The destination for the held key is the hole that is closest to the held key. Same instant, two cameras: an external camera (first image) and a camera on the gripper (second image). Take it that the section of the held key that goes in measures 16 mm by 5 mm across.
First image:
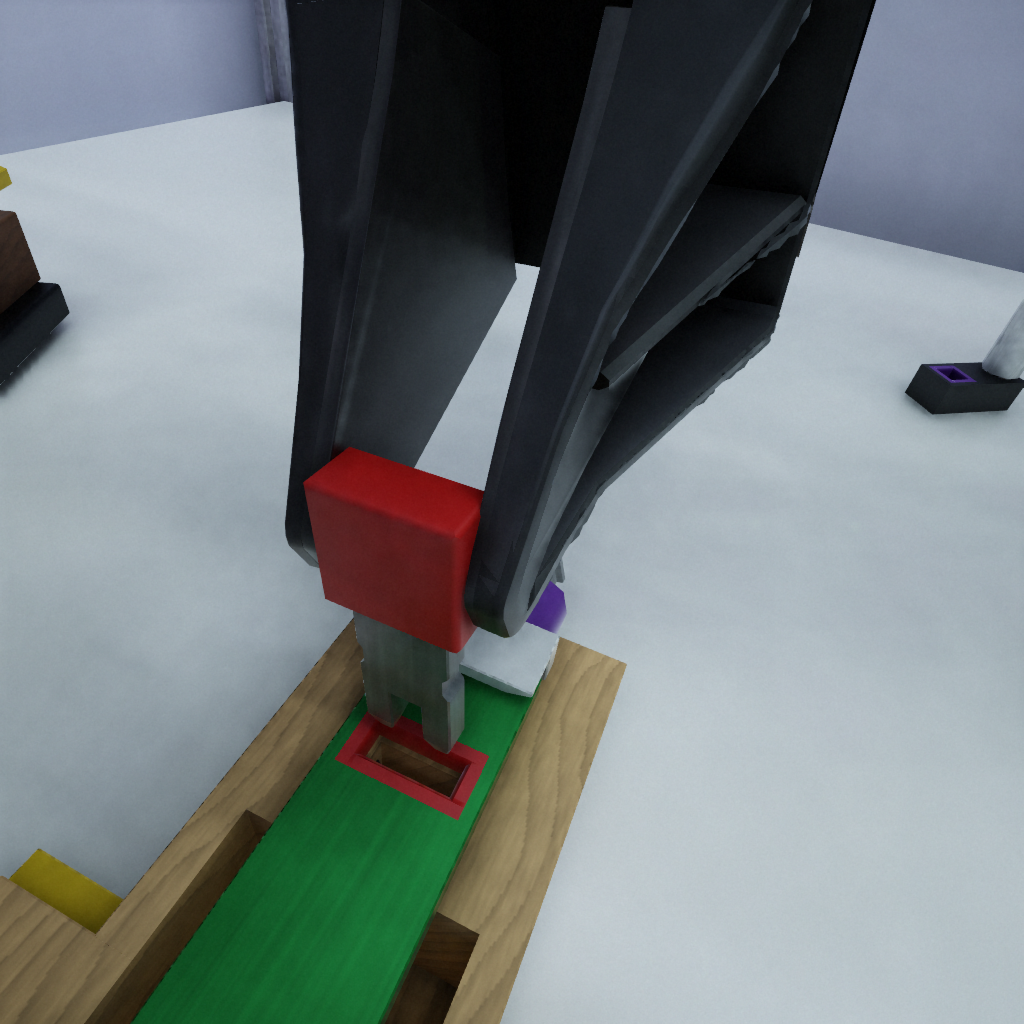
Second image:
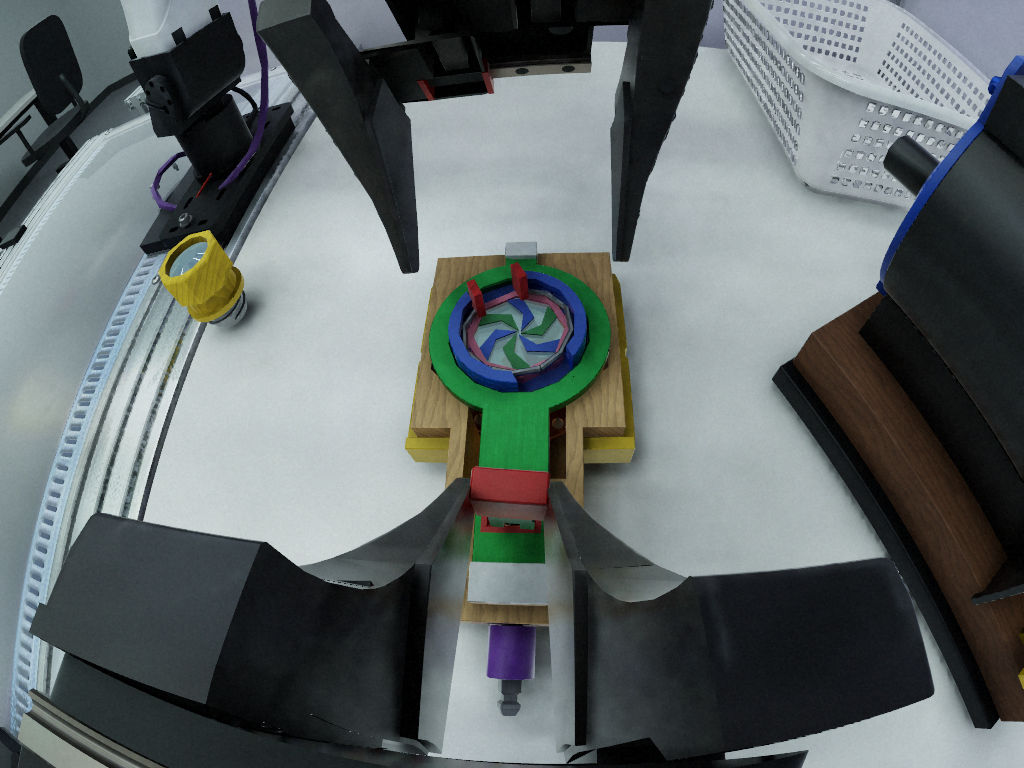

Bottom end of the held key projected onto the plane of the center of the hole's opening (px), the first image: [416, 740]
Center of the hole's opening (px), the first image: [413, 757]
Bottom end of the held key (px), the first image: [416, 732]

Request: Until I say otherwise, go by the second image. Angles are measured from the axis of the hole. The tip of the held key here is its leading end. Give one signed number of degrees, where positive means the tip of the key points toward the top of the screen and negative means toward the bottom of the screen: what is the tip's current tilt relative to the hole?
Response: 2

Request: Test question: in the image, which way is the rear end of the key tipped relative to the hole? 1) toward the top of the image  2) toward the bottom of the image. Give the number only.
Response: 2
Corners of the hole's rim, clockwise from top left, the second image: [488, 509], [534, 509], [534, 526], [487, 525]
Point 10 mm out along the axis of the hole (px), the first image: [413, 726]
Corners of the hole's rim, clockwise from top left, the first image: [378, 720], [468, 763], [450, 797], [357, 752]
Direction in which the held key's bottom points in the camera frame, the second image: [0.02, 0.47, 0.88]
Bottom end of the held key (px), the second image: [512, 523]
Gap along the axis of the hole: 2.6 mm

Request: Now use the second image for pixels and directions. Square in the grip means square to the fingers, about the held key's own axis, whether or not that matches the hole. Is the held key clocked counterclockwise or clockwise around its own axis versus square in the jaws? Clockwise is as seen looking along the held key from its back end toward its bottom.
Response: Clockwise

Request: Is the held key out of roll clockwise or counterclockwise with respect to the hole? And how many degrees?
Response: 3° clockwise
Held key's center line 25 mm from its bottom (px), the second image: [511, 508]
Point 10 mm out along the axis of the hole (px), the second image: [508, 510]

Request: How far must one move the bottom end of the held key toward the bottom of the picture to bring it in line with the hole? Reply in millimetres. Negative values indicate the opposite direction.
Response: -3.0

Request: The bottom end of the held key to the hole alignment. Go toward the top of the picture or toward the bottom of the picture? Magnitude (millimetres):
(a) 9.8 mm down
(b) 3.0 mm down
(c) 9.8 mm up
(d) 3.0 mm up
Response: d
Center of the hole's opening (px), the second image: [511, 517]
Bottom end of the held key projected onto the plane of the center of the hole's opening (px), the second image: [513, 525]
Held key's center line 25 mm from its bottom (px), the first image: [409, 635]

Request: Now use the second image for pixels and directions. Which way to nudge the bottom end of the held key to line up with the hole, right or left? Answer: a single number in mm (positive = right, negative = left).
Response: -0.9

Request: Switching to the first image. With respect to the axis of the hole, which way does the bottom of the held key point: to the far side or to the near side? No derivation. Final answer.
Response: Near side

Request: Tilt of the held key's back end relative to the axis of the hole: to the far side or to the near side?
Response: Far side
